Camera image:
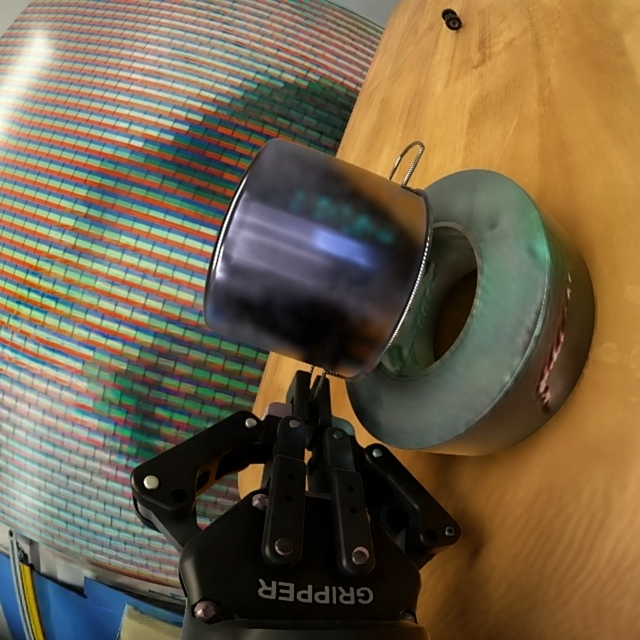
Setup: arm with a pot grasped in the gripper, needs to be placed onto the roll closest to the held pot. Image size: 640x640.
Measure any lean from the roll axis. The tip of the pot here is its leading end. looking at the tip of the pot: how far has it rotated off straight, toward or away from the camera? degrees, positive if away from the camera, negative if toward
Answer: -12°
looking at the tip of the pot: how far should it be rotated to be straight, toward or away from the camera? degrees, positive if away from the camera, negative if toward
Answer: +12°
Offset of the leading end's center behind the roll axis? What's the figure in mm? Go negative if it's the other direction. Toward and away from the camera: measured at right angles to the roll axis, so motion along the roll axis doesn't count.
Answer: +6
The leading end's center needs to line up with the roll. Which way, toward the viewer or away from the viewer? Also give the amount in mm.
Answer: 6 mm toward
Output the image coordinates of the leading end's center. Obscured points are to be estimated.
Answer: x=379, y=283
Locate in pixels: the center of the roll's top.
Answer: x=417, y=297
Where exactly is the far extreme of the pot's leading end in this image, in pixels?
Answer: x=360, y=274
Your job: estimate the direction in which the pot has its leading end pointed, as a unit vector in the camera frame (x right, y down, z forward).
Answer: [0.93, 0.33, 0.15]
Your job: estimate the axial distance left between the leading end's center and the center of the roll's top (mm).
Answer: 19
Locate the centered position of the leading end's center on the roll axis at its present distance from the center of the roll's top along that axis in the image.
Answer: x=386, y=283
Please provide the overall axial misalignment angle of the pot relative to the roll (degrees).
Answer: 12
